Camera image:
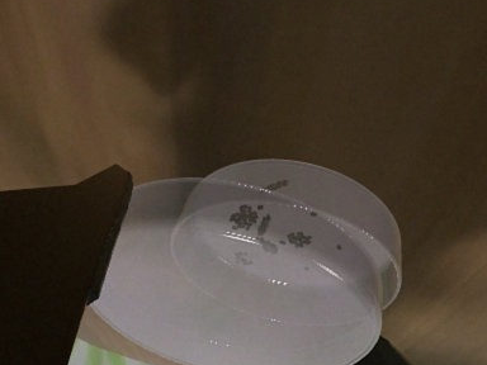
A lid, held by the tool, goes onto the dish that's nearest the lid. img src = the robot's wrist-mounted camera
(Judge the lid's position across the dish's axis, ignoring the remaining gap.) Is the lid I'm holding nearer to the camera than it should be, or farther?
It's nearer than it should be.
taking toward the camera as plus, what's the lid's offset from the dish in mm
+21.1 mm
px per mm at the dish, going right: 2.7
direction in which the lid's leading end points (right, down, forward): [0.14, -0.75, 0.65]
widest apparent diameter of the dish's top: 233 px
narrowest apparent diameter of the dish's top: 117 px
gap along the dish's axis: 19.5 mm
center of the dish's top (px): (282, 277)
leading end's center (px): (229, 288)
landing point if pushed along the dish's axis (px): (244, 237)
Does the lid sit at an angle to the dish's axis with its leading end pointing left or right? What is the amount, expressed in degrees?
left, 3°
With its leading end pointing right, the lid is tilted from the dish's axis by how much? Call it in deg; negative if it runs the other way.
-3
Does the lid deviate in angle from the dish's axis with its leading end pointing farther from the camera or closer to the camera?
farther
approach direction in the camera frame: [0.20, -0.79, 0.58]
